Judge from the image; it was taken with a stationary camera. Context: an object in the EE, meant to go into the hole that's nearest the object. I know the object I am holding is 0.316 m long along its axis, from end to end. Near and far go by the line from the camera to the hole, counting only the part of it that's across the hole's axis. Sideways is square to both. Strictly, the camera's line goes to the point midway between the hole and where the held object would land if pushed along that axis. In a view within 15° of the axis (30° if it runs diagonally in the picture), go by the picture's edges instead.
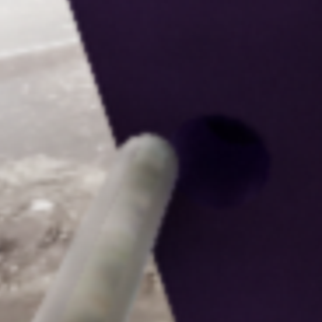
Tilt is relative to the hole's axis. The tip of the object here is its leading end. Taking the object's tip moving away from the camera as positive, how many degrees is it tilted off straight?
-3°

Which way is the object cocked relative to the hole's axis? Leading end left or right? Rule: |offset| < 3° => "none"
Left

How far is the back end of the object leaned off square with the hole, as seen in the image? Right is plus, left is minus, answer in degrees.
6°
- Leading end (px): (151, 154)
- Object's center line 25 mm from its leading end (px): (96, 293)
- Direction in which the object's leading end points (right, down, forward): [0.28, -0.50, 0.82]
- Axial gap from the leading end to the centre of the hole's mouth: 2.3 mm
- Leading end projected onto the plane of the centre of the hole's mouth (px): (156, 146)
